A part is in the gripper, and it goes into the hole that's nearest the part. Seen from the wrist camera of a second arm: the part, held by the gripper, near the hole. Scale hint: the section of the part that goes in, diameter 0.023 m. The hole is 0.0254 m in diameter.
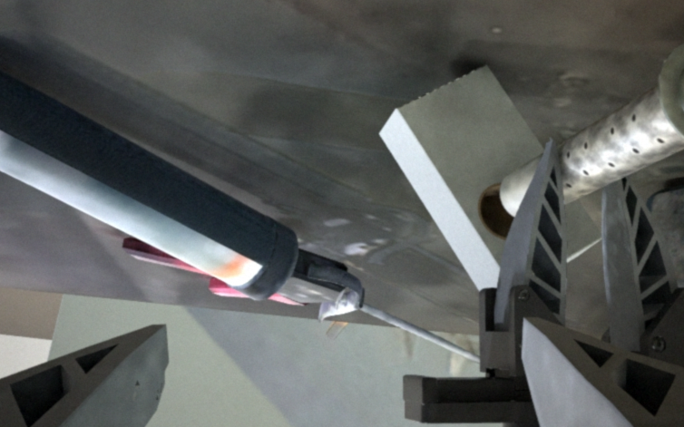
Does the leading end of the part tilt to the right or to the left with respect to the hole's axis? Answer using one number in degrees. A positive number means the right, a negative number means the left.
-1
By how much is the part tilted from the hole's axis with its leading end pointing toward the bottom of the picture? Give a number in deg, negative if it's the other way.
-8
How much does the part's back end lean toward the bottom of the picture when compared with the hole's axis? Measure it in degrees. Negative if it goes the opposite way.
8
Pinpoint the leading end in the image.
(524, 194)
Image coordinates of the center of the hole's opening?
(506, 211)
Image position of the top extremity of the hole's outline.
(504, 185)
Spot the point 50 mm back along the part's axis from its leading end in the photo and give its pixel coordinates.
(574, 167)
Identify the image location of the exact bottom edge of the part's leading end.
(524, 220)
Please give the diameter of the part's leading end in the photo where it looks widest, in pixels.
53 px
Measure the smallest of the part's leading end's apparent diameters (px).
47 px
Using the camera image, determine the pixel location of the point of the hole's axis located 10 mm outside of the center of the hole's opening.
(514, 203)
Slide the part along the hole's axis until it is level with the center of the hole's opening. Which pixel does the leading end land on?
(506, 210)
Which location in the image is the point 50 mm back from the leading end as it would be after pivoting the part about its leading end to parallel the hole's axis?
(571, 150)
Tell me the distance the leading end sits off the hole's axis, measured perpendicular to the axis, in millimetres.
0.3 mm
